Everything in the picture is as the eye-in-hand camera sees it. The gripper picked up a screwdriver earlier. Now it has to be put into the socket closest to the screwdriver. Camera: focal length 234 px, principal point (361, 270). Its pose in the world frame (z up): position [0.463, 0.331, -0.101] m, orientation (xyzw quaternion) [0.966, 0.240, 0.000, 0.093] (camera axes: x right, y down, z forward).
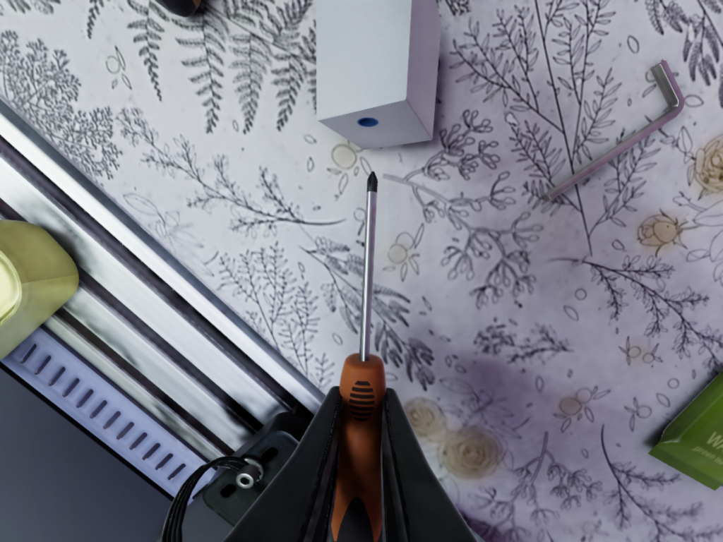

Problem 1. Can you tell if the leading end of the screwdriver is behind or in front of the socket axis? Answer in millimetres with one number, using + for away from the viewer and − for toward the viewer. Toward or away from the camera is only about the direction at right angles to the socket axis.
-4
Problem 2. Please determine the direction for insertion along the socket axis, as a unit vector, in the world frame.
[-0.44, 0.90, 0.00]
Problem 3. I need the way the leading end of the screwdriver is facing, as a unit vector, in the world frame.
[-0.42, 0.90, -0.12]
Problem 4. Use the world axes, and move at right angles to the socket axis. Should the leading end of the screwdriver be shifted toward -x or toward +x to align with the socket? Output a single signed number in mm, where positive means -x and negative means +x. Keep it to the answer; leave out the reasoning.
+2
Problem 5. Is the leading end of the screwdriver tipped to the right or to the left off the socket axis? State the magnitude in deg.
right, 0.9 degrees
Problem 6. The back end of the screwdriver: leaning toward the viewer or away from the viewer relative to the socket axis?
toward
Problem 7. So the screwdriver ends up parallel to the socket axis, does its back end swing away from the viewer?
yes
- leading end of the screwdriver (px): (372, 171)
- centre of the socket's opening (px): (367, 122)
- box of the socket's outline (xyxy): [359, 118, 376, 126]
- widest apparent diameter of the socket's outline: 17 px
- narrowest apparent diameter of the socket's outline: 8 px
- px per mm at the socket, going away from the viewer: 1.2
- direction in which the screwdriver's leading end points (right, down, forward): [0.05, -1.00, -0.06]
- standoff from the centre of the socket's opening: 18 mm
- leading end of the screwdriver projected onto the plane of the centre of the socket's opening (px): (374, 117)
